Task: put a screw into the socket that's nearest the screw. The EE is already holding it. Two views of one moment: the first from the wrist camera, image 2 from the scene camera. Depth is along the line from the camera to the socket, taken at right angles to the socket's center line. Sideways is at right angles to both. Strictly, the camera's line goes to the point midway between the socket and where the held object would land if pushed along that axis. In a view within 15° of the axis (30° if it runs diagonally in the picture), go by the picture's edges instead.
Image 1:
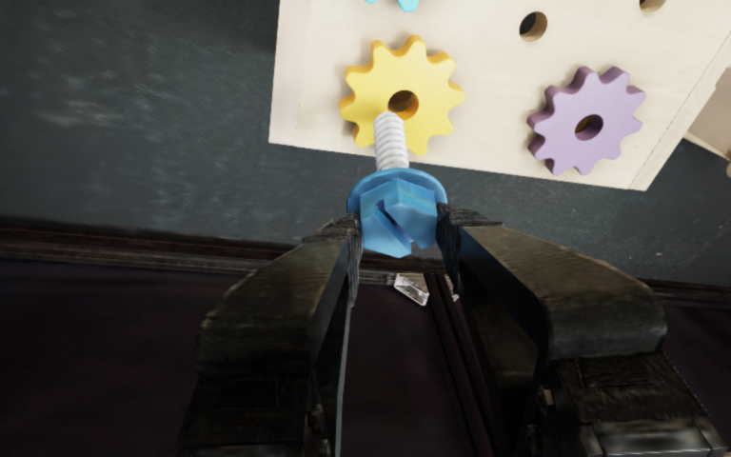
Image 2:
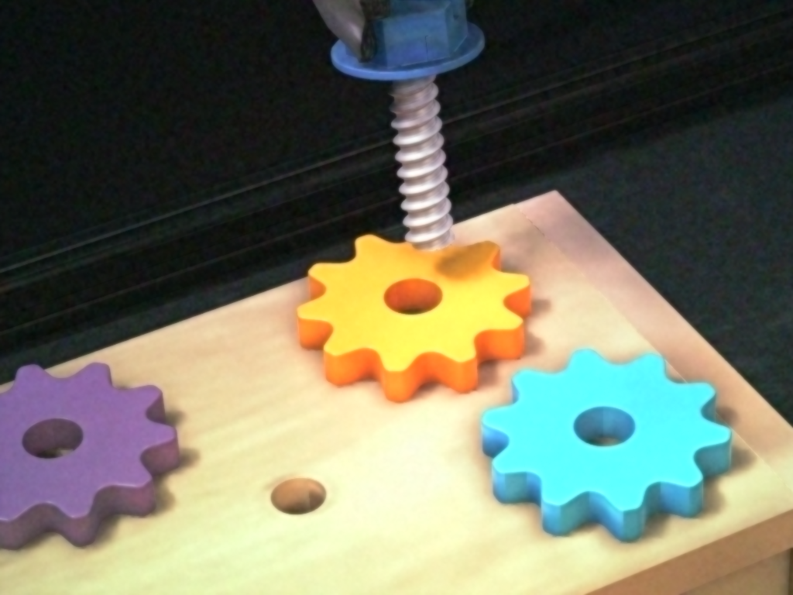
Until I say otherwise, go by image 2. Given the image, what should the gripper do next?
Tilt the screw's back end 3 degrees right and 12 degrees closer to the camera, pivoting on its leading end. Move the screw 5 mm left and 7 mm closer to the camera. Then guide it straight in.
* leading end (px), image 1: (386, 122)
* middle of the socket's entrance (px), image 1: (403, 105)
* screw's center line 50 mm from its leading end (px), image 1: (395, 212)
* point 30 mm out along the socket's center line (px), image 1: (418, 137)
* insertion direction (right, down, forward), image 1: [-0.12, -0.61, 0.78]
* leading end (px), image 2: (431, 241)
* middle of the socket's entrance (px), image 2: (413, 295)
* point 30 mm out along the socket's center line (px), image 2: (406, 189)
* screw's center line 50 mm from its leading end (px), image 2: (408, 36)
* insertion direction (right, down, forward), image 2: [0.05, 0.79, 0.62]
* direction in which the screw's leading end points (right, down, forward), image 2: [0.11, 0.89, 0.43]
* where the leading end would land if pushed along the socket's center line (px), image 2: (433, 274)
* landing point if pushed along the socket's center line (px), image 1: (383, 113)
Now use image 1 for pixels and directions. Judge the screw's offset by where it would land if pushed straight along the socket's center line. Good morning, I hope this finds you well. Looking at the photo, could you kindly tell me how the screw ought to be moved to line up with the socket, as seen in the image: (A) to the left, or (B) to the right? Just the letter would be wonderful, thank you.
B
